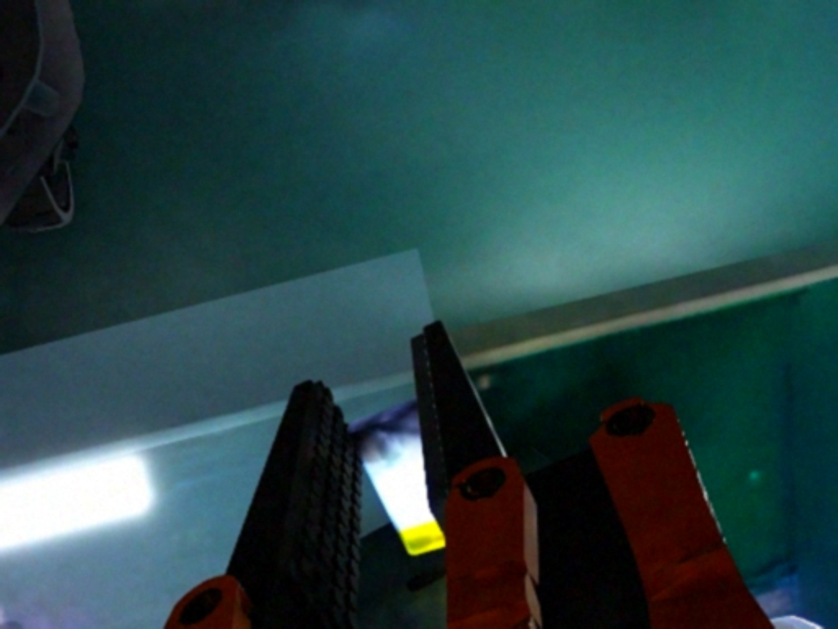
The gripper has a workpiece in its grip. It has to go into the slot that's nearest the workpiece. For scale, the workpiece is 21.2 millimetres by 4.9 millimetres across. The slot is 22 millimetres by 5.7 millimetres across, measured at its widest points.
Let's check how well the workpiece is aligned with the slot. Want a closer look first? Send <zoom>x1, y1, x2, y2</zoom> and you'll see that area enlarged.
<zoom>320, 379, 570, 629</zoom>
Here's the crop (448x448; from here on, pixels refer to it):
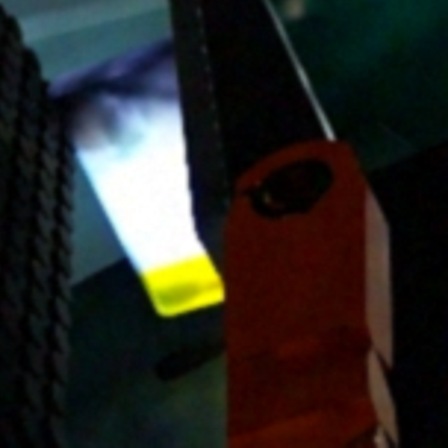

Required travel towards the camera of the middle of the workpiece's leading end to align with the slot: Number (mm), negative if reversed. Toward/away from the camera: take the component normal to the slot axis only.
-2.0

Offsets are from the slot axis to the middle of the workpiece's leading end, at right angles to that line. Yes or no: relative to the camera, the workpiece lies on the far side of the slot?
No
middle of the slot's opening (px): [235, 331]
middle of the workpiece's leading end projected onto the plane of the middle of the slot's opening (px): [257, 330]
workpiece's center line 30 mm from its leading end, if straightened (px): [139, 81]
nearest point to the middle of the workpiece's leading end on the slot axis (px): [217, 293]

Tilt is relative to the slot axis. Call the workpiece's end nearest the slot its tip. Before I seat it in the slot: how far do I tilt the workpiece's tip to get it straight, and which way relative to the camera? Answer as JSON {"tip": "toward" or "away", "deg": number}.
{"tip": "away", "deg": 4}

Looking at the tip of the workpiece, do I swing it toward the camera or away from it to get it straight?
Away

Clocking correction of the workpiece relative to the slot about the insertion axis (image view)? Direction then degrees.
CCW 30 deg

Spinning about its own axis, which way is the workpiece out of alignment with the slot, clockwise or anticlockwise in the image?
It's out clockwise.
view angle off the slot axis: 59 degrees
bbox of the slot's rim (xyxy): [154, 283, 315, 380]
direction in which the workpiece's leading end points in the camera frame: [0.43, 0.89, 0.18]
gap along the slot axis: 5.8 mm
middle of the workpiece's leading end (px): [239, 292]

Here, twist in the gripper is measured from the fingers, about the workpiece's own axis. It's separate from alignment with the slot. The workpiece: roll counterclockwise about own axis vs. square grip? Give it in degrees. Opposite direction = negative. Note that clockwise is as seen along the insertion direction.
-14

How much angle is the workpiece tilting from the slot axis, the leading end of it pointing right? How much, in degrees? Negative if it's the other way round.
1
